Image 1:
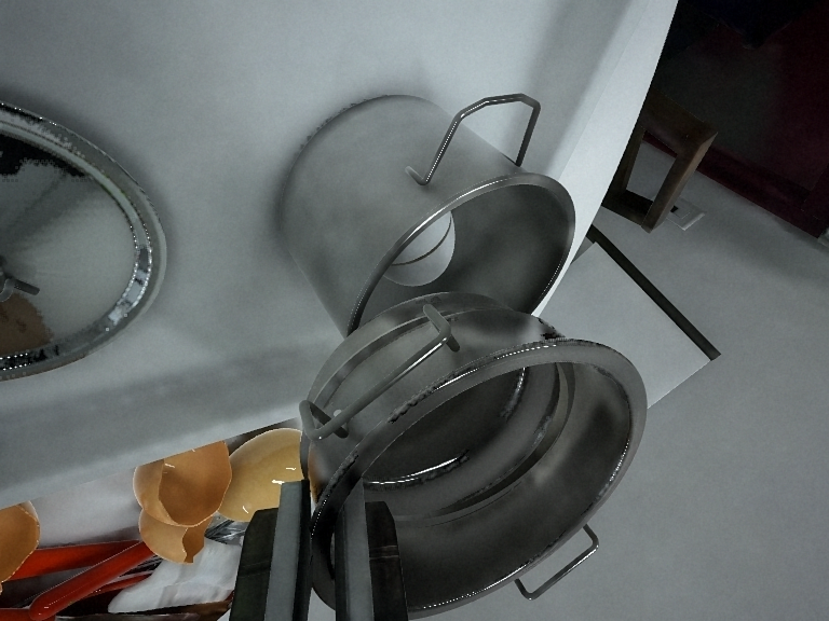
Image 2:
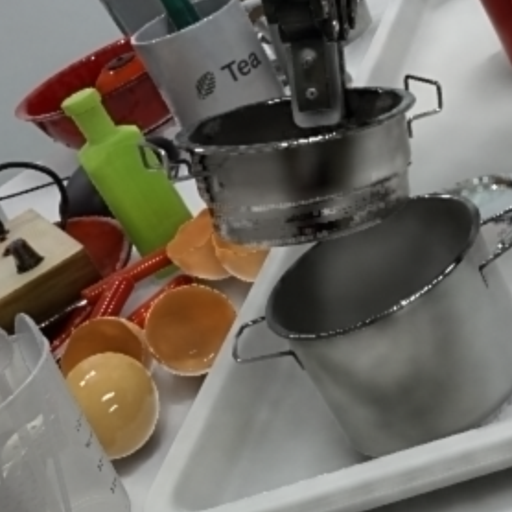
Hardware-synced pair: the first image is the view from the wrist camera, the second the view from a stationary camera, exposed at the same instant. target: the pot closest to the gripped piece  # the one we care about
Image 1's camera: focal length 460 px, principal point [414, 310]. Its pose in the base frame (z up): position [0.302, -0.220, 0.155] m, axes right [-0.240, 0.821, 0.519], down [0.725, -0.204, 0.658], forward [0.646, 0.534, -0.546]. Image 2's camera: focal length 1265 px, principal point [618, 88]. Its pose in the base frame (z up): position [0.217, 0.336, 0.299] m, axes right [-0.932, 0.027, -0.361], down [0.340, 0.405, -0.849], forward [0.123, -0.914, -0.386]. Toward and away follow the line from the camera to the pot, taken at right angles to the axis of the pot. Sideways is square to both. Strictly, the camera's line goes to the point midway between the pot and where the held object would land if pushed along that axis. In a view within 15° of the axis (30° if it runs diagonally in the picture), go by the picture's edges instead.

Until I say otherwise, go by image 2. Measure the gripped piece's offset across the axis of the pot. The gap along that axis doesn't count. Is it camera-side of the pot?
No.
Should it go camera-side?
Yes.
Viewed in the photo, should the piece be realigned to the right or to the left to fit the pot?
Right
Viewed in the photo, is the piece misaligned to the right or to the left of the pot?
Left
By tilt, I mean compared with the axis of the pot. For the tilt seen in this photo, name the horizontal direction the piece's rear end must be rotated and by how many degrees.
Left, 17°
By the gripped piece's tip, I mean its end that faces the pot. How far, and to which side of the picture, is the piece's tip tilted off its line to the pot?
17° to the left
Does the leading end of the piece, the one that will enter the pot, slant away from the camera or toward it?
toward
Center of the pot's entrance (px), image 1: [471, 298]
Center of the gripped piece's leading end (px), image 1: [423, 395]
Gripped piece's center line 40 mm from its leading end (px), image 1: [482, 489]
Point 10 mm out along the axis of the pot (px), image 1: [488, 317]
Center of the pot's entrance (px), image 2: [372, 260]
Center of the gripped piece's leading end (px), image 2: [314, 216]
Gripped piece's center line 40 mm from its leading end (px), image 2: [298, 126]
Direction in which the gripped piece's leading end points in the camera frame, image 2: [0.12, 0.97, 0.21]
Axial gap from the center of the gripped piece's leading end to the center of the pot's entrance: 16.8 mm
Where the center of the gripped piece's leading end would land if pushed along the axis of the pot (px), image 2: [332, 247]
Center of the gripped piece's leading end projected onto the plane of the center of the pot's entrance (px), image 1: [398, 359]
